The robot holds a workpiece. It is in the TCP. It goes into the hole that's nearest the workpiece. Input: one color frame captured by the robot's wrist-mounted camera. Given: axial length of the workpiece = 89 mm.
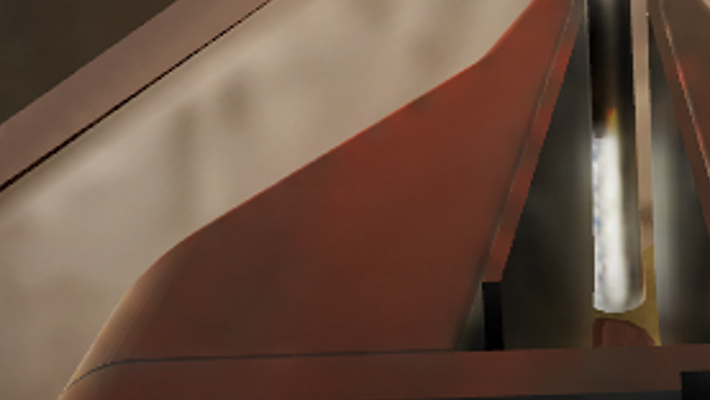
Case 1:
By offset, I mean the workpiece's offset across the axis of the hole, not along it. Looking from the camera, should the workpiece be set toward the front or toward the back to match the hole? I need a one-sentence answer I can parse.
It should be set toward the front.

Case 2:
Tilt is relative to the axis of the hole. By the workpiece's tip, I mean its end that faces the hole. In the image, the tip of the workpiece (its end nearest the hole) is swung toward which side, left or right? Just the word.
right

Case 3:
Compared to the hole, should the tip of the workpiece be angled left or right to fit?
Left.

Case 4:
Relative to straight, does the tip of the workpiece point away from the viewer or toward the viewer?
toward

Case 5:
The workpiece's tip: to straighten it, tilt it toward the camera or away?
Away, by 2°.
